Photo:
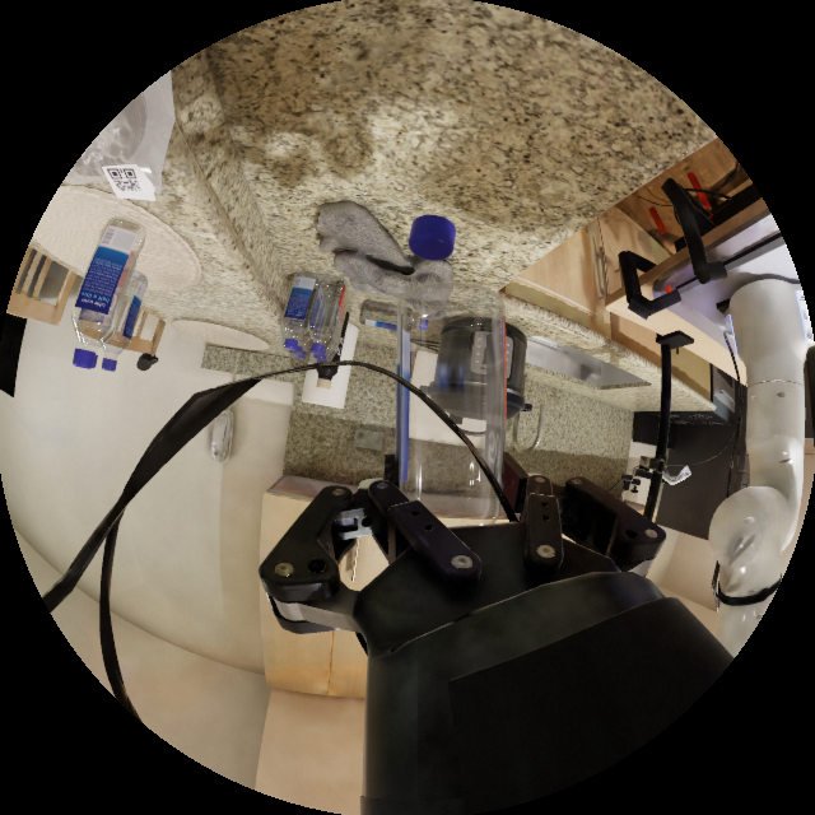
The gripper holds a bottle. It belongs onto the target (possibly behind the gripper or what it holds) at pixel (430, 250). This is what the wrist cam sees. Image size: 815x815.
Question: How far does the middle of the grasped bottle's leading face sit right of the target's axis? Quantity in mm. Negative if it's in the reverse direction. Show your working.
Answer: Leading end at x=449, y=297, target at x=430, y=250
Gap along the axis ≈ 34.0 mm
Pushed straight on, it lands at x=455, y=252
Its miss has a component of 25.5 px right
Scale that way ≈ 1.52 px/mm
Offset = 25.5 / 1.52 = 16.8 mm
=> +16.8

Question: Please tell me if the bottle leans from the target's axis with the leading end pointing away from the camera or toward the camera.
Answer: Toward

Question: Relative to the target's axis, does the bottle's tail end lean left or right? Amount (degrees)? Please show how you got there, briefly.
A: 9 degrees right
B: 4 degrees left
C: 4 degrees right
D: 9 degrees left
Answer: Leading end at x=449, y=297
50 mm back along its center line: x=450, y=377
If it were straight, that would be at x=438, y=375
The difference has a component of 12.8 px right
At about 1.73 px/mm, that's 12.8 / 1.73 = 7.4 mm
Its tail end leans asin(7.4 / 50) = 9° that way, so its leading end points left
=> A

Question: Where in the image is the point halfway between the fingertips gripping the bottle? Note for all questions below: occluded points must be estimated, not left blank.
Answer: x=446, y=465

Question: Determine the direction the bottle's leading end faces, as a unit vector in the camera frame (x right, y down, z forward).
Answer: [0.01, -1.00, -0.02]

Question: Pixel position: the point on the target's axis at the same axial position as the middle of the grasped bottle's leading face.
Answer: x=422, y=294

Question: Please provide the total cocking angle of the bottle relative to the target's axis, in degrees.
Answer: 10 degrees

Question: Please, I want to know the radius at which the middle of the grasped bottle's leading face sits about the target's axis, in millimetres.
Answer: 17.0 mm
